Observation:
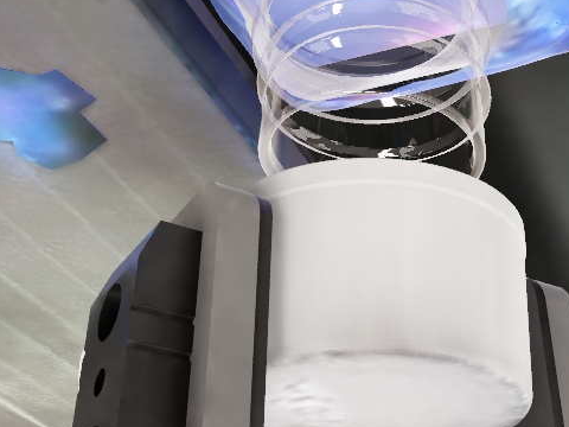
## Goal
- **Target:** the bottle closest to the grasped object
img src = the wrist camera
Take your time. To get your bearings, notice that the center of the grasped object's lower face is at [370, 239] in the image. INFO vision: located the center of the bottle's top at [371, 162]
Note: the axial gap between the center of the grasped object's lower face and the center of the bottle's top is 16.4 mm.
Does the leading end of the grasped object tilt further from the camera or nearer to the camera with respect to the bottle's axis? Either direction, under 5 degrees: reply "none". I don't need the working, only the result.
none
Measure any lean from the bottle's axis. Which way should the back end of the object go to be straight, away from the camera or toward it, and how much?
Toward the camera, 2 degrees.
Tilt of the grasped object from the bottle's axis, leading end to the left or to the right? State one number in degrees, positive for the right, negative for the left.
0
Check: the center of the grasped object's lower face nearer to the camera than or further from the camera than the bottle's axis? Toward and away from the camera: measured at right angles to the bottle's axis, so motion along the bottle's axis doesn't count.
Nearer
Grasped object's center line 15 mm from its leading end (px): [369, 346]
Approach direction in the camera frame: [-0.01, -0.80, 0.60]
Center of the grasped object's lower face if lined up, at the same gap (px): [371, 261]
